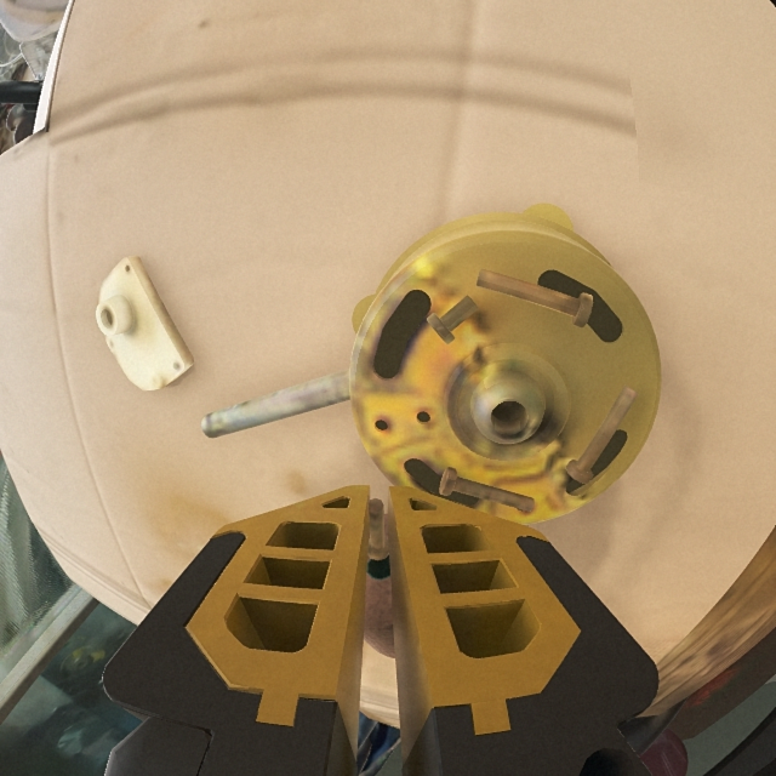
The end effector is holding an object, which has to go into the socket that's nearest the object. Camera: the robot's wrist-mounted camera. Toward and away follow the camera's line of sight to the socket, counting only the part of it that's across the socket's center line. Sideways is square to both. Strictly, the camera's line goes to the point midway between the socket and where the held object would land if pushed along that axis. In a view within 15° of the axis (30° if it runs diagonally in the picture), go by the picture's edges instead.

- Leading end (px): (378, 549)
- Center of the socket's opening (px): (381, 566)
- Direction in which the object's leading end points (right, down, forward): [0.00, 0.75, 0.66]
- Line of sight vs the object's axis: 26 degrees
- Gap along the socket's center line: 0.48 cm
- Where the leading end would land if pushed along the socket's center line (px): (382, 557)
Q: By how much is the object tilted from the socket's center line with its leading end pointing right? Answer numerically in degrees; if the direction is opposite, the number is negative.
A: -11
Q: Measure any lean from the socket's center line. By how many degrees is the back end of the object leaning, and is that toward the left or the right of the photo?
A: 11°, toward the right.
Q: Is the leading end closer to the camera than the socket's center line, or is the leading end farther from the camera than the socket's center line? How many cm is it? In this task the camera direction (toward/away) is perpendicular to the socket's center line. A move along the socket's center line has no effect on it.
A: 0.23 cm farther
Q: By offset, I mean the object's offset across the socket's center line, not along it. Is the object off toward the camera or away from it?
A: away
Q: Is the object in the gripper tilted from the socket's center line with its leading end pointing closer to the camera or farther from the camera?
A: Farther
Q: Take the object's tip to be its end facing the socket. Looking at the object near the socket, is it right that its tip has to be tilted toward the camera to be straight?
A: Yes
